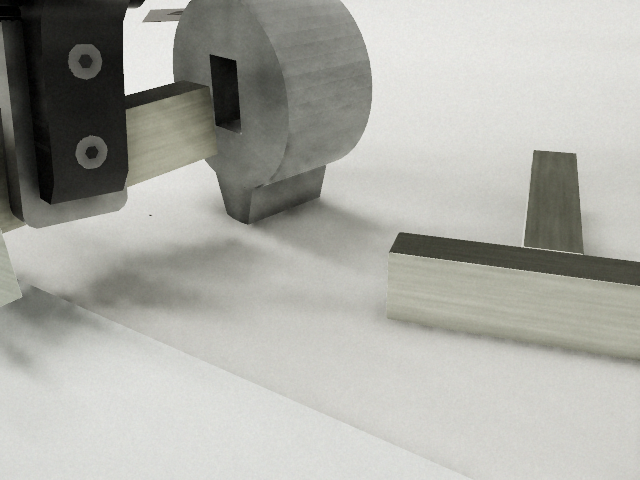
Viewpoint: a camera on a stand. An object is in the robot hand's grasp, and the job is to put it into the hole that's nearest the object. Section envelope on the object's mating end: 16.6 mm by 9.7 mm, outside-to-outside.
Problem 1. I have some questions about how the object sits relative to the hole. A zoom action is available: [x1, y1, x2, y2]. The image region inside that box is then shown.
[100, 10, 270, 180]
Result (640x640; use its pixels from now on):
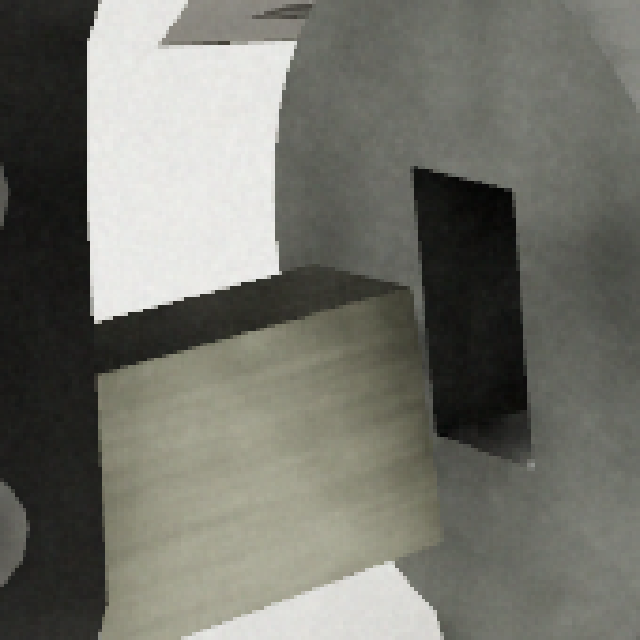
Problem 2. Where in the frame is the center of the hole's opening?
(472, 318)
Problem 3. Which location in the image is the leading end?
(383, 402)
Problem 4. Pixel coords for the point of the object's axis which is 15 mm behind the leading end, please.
(184, 465)
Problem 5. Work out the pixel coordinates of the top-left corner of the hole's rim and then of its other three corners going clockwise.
(411, 165), (513, 190), (533, 469), (435, 434)
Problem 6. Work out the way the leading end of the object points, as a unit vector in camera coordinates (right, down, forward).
[0.68, -0.38, 0.63]
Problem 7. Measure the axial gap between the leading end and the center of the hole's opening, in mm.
7.3
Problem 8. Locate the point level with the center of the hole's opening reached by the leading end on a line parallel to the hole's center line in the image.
(476, 379)
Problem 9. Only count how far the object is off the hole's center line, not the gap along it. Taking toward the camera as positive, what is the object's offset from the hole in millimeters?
-1.3 mm
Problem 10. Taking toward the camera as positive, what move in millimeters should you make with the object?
1.3 mm
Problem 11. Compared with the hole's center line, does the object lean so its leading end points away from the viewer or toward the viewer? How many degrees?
3° away
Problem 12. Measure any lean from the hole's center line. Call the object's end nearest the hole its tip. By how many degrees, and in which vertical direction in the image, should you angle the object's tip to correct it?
3° down
